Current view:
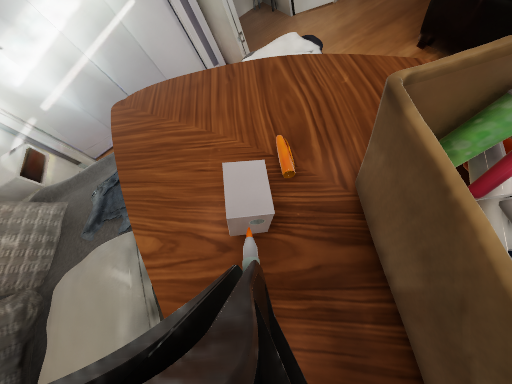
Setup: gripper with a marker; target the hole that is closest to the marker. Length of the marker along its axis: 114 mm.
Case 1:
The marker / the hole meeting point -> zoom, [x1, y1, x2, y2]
[190, 190, 290, 290]
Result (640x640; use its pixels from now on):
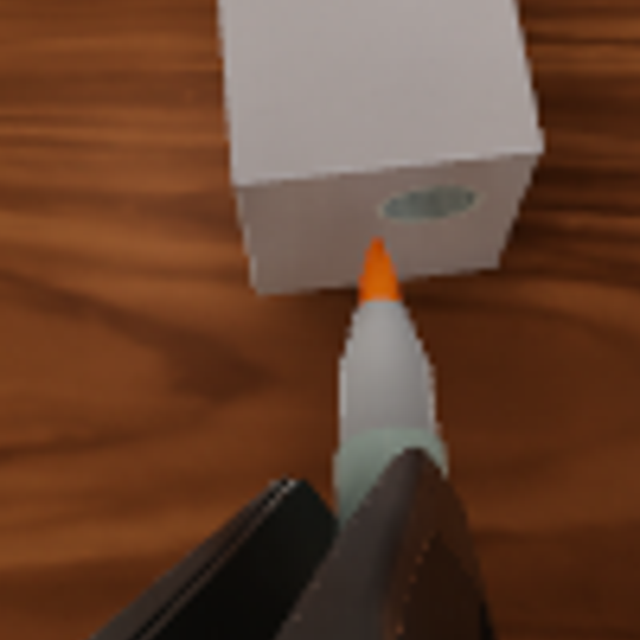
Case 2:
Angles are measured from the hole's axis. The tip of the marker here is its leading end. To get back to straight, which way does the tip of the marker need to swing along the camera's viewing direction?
Toward the camera
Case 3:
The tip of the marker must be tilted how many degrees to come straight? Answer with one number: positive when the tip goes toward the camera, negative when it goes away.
+12°
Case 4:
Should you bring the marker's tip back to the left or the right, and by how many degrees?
The left, 3°
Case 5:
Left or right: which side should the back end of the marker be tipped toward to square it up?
Right
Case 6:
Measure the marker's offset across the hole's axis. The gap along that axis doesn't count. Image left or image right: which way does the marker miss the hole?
Image left
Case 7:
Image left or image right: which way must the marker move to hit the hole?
Image right
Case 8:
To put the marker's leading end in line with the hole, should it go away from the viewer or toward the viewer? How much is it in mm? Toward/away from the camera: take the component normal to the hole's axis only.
Hard to tell from this view: probably between 1.0 mm away and 11.0 mm away. I'd look again from closer, or from another side.
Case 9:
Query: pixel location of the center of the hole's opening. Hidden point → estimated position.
(429, 204)
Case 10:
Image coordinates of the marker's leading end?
(376, 237)
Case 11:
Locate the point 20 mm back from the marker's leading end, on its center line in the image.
(385, 400)
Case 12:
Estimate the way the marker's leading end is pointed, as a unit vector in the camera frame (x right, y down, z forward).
[-0.07, -0.77, 0.64]
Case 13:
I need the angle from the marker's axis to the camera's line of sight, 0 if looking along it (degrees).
60 deg
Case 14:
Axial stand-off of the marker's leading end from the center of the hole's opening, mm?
4.6 mm
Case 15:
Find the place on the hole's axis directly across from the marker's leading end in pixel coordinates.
(435, 240)
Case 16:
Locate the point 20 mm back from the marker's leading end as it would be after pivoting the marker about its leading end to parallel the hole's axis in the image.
(397, 410)
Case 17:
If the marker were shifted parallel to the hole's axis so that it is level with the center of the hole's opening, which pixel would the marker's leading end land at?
(371, 200)
